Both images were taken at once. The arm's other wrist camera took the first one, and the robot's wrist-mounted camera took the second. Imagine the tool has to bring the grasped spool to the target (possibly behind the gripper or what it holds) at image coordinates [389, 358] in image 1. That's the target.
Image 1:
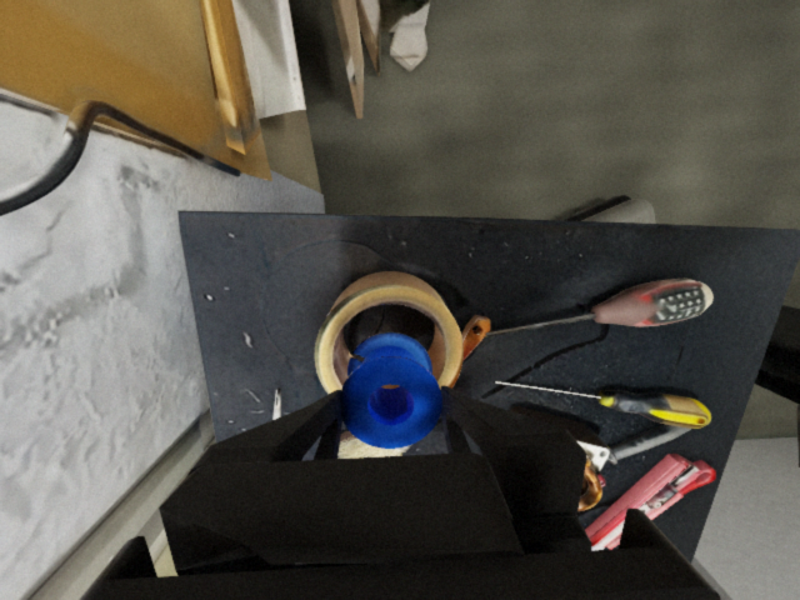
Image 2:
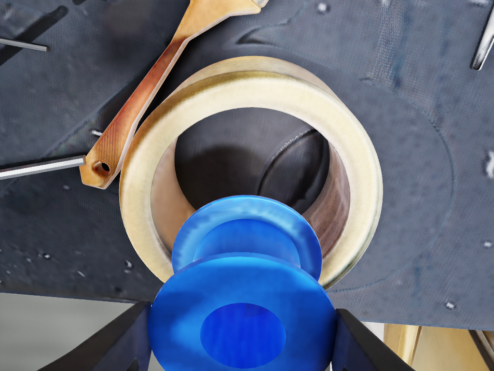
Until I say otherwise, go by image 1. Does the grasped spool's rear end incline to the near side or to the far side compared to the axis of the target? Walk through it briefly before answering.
If it were straight, the grasped spool would be seen about 30° from end-on
It's seen about 28° from end-on
Its rear end leans 30 - 28 = 2° to the near side, so its leading end points to the far side
=> Near side

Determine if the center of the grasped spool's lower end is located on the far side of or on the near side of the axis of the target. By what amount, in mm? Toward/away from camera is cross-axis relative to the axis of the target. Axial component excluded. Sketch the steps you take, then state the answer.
Image 1: leading end at (390, 371), target at (389, 358)
Image 2: leading end at (246, 261), target at (250, 207)
Let g be the gap along the axis, d the offset away from image 1's camera, and s the offset to the right in image 1
s ≈ 0.4 mm
In image 1 it looks 7.8 mm out along the axis: 0.46 g + 0.89 d = 7.8
In image 2 it looks 18.3 mm out along the axis: 0.44 g - 0.9 d - 0.01 s = 18.3
Solving: g = 28.9 mm, d = -6.2 mm
=> 6.2 mm to the near side

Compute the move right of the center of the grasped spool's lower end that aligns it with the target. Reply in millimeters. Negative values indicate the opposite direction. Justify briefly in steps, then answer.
Leading end at (390, 371), target at (389, 358)
Gap along the axis ≈ 29.0 mm
Pushed straight in, it lands at (389, 350)
Its miss has a component of 0.5 px right
Scale that way ≈ 1.44 px/mm
Offset = 0.5 / 1.44 = 0.3 mm
=> -0.3

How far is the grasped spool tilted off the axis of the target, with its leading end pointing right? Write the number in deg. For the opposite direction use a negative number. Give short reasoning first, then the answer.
Leading end at (390, 371)
30 mm back along its center line: (390, 400)
If it were straight, that would be at (390, 402)
The difference has a component of 0.0 px right
At about 2.0 px/mm, that's 0.0 / 2.0 = 0.0 mm
Its rear end leans asin(0.0 / 30) = 0° that way
=> 0
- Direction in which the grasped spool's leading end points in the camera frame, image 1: [-0.04, -0.25, 0.97]
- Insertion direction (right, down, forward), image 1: [-0.04, -0.28, 0.96]
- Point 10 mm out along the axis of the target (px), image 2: (249, 219)
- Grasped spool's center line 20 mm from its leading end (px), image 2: (245, 301)
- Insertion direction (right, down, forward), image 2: [0.02, -0.39, 0.92]
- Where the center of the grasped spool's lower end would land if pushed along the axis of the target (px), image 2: (248, 221)

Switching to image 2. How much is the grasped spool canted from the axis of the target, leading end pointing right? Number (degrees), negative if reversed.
0
